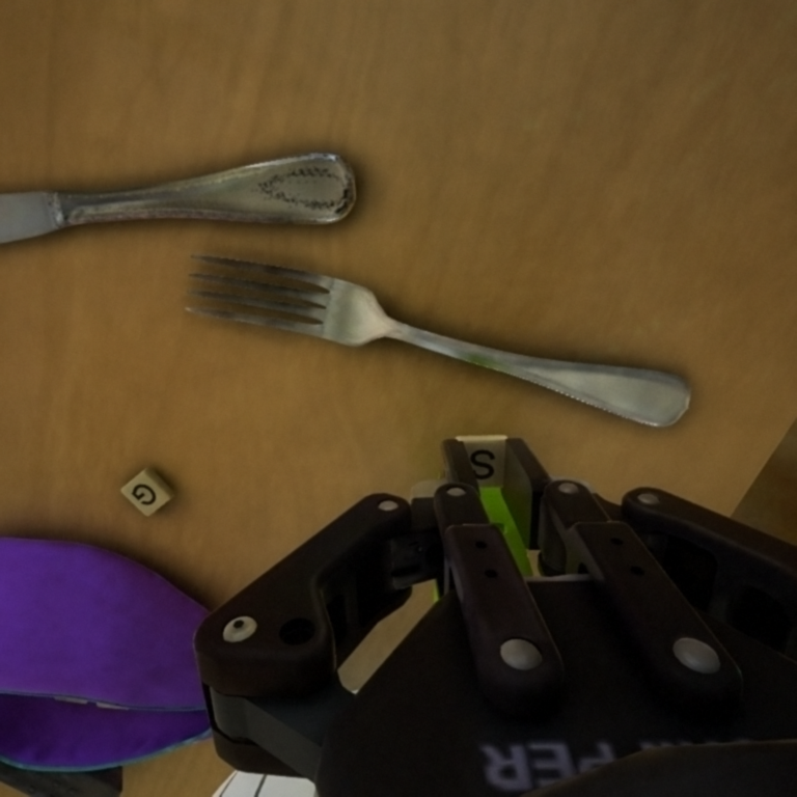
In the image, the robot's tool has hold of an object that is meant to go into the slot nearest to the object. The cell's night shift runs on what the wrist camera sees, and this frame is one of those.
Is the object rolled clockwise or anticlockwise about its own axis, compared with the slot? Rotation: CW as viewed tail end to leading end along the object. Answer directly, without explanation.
Anticlockwise
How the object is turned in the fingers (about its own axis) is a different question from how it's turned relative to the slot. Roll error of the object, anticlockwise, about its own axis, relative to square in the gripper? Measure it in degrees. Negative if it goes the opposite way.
1
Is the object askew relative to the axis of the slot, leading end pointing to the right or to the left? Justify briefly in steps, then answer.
Leading end at [479, 485]
10 mm back along its center line: [481, 460]
If it were straight, that would be at [483, 460]
The difference has a component of 2.3 px to the left
At about 2.88 px/mm, that's 2.3 / 2.88 = 0.8 mm
Its tail end leans asin(0.8 / 10) = 5° that way, so its leading end points to the right
Final answer: Right
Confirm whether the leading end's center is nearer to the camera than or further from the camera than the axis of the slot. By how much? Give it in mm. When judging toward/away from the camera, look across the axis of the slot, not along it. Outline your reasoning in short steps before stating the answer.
Leading end at [479, 485], slot at [479, 525]
Gap along the axis ≈ 20.3 mm
Pushed straight in, it lands at [473, 533]
Its miss has a component of 9.3 px nearer to the camera
Scale that way ≈ 1.47 px/mm
Offset = 9.3 / 1.47 = 6.3 mm
Final answer: 6.3 mm nearer
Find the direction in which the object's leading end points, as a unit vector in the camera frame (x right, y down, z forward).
[0.01, 0.95, 0.31]
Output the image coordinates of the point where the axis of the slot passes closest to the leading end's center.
[486, 478]
